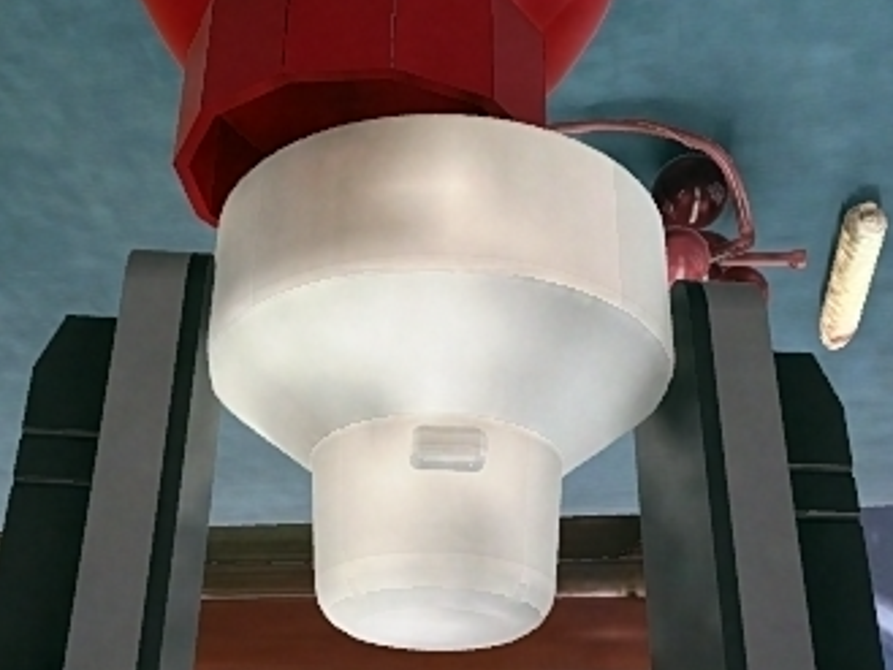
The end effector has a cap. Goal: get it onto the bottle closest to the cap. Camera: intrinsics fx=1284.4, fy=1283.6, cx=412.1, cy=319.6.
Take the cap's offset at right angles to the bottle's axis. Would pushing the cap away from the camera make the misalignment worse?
Yes

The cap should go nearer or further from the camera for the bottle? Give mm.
Nearer, 2 mm.

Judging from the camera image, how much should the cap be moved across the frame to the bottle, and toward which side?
7 mm toward the left
